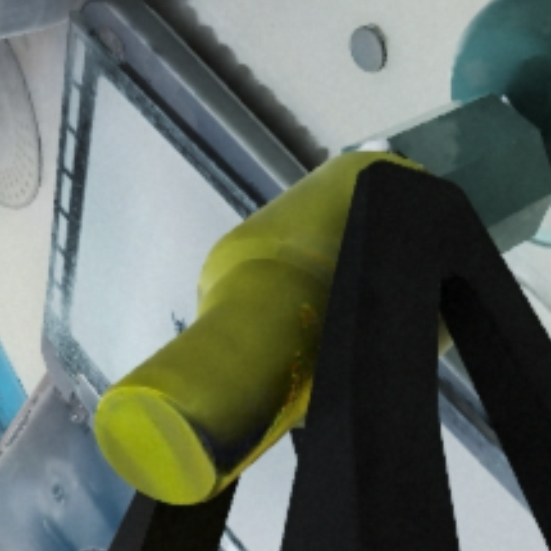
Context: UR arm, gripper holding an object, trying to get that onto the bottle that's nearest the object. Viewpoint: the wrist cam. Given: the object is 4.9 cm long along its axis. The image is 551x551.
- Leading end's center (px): (394, 246)
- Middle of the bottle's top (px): (388, 219)
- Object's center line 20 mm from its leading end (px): (311, 317)
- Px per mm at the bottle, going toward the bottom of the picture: 7.3
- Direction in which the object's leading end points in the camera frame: [0.56, -0.44, 0.70]
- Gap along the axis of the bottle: 3.4 mm
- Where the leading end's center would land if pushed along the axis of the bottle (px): (411, 237)
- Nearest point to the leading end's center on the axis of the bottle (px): (370, 227)
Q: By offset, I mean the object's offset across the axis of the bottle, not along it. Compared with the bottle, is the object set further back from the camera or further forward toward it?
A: Further forward
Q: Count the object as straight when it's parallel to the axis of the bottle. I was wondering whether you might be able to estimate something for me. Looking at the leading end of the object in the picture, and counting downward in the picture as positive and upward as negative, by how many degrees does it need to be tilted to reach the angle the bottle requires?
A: +8°
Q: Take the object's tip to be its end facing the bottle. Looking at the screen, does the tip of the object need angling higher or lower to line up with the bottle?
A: Lower
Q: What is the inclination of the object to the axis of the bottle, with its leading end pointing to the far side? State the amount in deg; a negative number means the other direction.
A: 11
